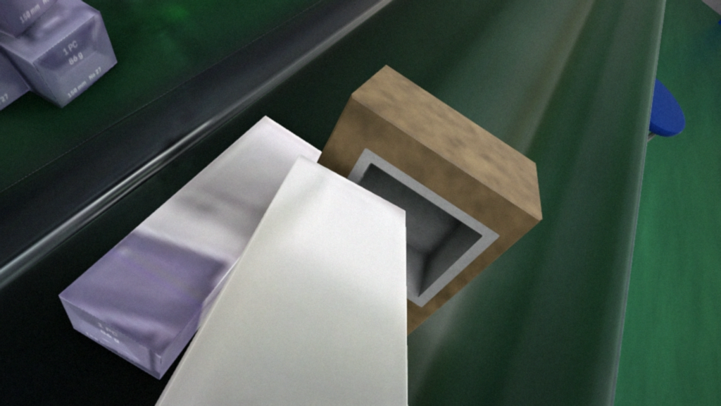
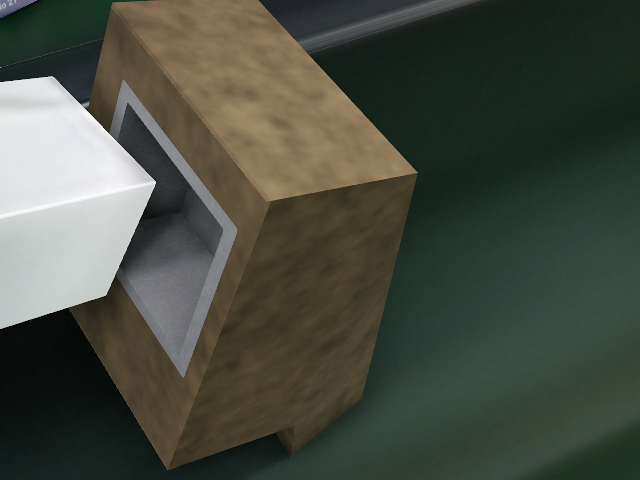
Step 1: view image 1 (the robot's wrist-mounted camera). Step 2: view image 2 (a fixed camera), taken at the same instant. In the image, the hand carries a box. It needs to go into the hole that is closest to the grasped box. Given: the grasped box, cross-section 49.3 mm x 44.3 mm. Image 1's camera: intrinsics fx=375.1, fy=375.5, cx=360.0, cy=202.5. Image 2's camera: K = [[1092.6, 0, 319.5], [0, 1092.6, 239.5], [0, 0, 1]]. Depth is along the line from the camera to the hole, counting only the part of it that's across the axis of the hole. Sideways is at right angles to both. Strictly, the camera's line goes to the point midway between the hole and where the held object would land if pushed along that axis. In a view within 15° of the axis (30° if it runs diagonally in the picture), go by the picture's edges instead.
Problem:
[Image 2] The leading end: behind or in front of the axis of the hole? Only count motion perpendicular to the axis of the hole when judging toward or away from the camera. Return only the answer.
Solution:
Behind

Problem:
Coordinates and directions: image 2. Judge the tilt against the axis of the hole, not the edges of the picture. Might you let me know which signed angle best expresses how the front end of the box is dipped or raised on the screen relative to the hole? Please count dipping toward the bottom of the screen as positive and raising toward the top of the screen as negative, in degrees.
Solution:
-2.6°

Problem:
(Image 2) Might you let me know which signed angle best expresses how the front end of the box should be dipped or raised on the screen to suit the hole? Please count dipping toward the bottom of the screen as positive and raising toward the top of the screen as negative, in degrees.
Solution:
+2.6°

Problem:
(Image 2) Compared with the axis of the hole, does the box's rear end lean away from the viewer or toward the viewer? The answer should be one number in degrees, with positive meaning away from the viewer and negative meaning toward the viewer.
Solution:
-13.0

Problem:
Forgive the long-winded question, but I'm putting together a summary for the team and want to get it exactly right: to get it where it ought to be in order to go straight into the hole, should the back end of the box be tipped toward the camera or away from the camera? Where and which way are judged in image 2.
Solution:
Away

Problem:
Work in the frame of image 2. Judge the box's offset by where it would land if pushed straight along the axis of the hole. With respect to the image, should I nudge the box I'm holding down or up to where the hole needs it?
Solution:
down

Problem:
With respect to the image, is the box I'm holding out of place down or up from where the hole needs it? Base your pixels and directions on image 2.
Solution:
up
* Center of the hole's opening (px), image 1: [396, 236]
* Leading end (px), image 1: [329, 221]
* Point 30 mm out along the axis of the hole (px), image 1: [377, 283]
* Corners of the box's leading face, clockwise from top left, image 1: [299, 153], [406, 211], [354, 277], [259, 230]
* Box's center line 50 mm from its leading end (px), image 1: [303, 309]
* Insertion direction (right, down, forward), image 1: [0.32, -0.52, 0.80]
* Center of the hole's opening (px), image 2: [153, 229]
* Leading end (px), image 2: [79, 187]
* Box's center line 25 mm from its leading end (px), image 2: [7, 202]
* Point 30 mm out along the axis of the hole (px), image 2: [54, 248]
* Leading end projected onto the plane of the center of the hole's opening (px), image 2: [104, 182]
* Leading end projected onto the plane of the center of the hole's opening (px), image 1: [336, 211]
